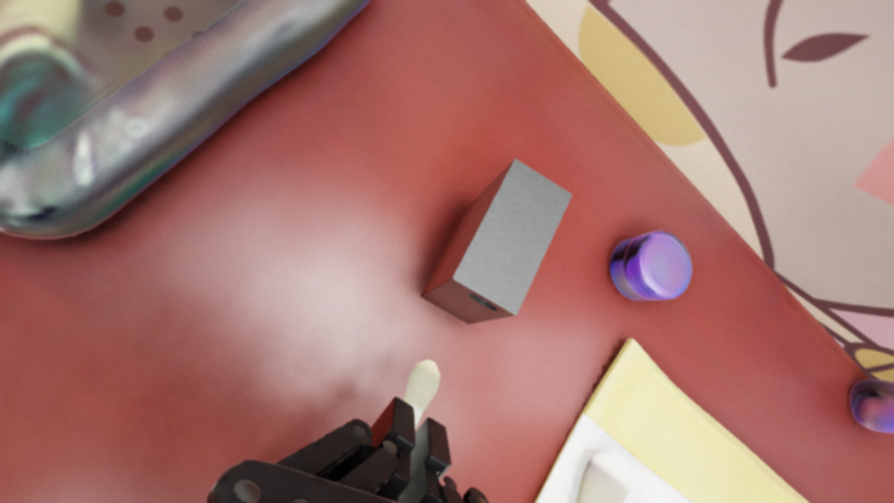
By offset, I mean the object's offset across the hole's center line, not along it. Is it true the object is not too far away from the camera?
No
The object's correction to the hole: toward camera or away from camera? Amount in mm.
Toward camera, 4.4 mm.
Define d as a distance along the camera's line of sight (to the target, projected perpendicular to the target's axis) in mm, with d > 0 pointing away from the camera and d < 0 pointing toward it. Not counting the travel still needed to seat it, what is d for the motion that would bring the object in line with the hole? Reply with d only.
-4.4
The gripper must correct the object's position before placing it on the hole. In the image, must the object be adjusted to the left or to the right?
To the right
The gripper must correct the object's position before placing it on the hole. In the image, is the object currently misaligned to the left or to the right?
To the left
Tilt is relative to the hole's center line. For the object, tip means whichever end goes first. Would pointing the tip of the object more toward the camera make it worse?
No
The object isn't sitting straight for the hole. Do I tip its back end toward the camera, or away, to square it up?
Away
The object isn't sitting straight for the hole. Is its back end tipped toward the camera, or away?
Toward
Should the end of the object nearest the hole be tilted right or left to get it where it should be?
right
